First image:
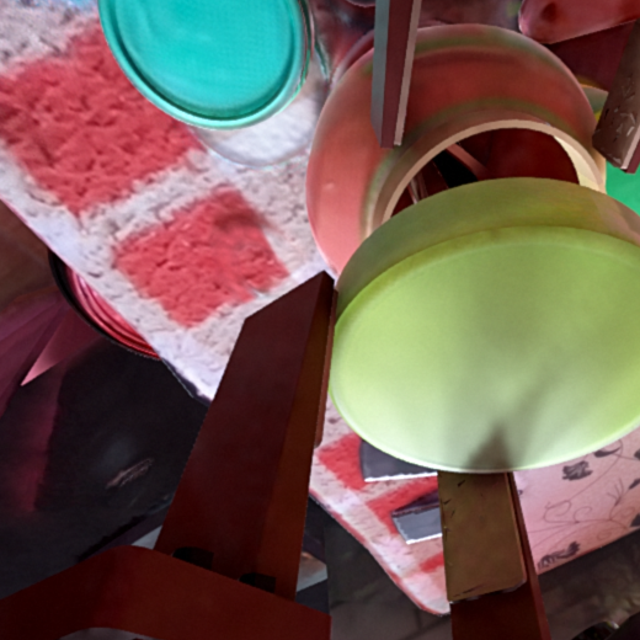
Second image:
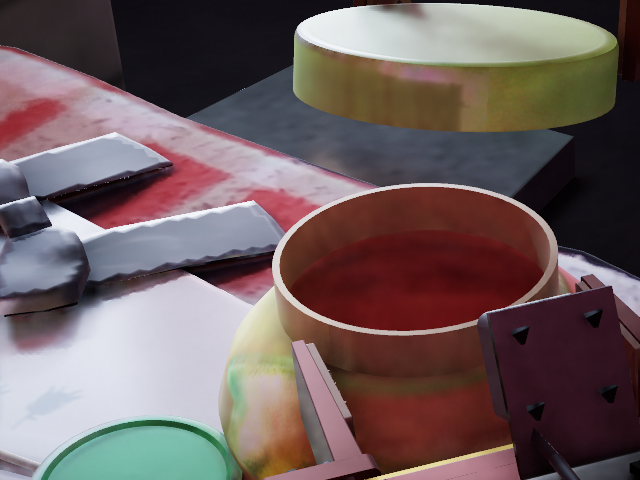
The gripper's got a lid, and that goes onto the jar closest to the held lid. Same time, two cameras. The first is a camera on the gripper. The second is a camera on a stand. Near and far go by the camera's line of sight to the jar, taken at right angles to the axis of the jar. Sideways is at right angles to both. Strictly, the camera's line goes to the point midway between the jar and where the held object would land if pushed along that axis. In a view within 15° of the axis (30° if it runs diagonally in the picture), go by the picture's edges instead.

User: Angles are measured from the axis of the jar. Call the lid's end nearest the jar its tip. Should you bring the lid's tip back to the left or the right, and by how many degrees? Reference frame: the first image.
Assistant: The left, 14°
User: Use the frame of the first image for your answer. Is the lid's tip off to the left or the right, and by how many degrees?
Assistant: The right, 14°
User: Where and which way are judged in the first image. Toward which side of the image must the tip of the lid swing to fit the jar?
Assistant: Left
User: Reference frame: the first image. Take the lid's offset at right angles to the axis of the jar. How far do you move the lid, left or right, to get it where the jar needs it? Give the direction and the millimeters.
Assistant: 13.0 mm right
